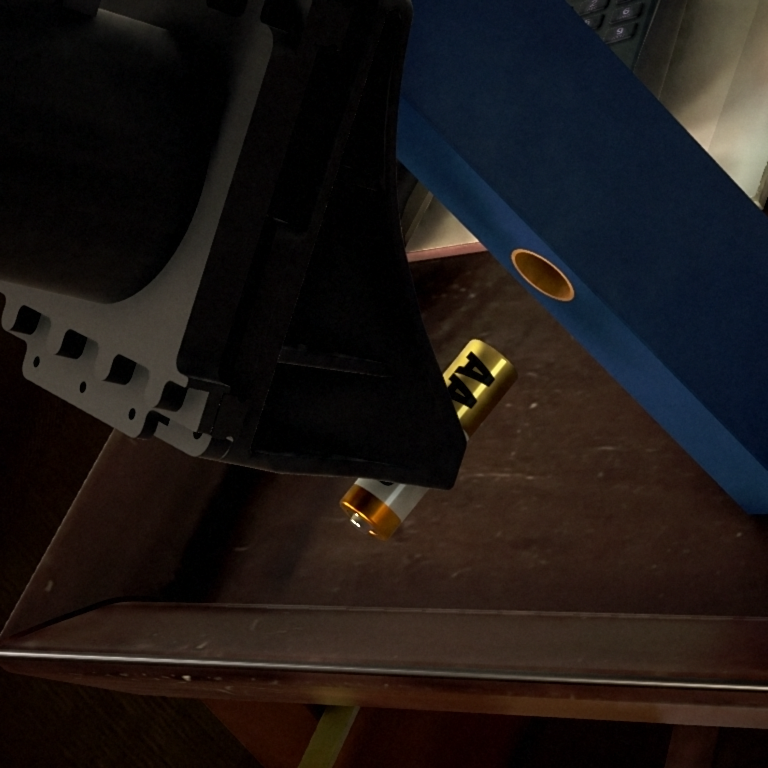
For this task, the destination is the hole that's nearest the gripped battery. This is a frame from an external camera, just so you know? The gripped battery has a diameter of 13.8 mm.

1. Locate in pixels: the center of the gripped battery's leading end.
[495, 357]
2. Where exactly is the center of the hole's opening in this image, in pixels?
[542, 275]
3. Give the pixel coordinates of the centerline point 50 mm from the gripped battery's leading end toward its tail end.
[358, 526]
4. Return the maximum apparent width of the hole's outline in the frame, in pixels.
67 px
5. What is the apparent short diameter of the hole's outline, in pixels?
26 px
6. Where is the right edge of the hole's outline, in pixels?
[569, 295]
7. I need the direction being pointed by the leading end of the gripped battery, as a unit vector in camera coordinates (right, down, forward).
[0.62, -0.76, 0.20]
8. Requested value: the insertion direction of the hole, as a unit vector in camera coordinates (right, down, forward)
[0.59, -0.75, 0.32]
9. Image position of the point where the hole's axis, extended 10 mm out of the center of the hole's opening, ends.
[517, 307]
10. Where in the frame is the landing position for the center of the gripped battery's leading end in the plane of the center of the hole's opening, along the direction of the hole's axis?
[554, 281]
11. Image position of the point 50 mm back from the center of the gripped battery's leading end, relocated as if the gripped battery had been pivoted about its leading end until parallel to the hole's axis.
[366, 525]
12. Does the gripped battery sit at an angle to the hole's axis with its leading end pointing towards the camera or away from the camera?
Towards
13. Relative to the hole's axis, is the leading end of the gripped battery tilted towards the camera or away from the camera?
Towards
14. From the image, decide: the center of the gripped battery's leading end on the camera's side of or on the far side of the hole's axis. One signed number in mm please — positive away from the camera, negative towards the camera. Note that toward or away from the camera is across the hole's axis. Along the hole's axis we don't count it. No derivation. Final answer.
-1
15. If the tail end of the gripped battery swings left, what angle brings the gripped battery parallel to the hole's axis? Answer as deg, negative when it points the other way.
-1
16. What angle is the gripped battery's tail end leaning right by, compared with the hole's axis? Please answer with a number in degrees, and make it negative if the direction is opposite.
-1
